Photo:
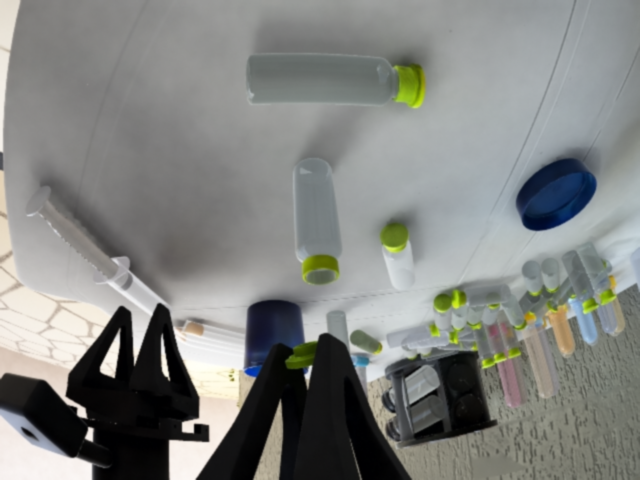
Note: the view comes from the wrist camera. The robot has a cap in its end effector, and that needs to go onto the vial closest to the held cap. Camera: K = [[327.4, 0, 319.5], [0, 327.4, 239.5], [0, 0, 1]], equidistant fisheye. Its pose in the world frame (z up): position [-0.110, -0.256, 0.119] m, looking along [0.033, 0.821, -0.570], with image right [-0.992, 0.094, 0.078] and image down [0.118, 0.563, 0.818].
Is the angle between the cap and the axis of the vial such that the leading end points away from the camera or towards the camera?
towards

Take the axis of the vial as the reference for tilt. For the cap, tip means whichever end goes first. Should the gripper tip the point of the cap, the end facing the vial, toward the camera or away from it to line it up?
Away from it

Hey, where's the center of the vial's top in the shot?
(321, 277)

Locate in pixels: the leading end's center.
(305, 344)

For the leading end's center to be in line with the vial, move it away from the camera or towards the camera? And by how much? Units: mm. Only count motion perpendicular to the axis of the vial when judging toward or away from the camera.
towards, 3.5 mm

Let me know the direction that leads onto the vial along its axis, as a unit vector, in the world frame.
[0.00, 0.00, -1.00]

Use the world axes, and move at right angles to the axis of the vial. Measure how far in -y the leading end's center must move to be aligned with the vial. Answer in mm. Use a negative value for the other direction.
2.9

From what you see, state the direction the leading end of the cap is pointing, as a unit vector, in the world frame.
[0.16, -0.42, -0.90]

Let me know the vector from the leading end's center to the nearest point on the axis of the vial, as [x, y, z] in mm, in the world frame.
[-7.9, -2.9, 0.0]

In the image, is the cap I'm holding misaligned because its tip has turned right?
No

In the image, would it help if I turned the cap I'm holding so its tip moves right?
Yes

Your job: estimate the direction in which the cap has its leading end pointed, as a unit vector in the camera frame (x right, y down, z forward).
[-0.27, -0.95, 0.17]

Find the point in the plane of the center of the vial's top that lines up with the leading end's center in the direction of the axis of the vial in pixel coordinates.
(301, 282)
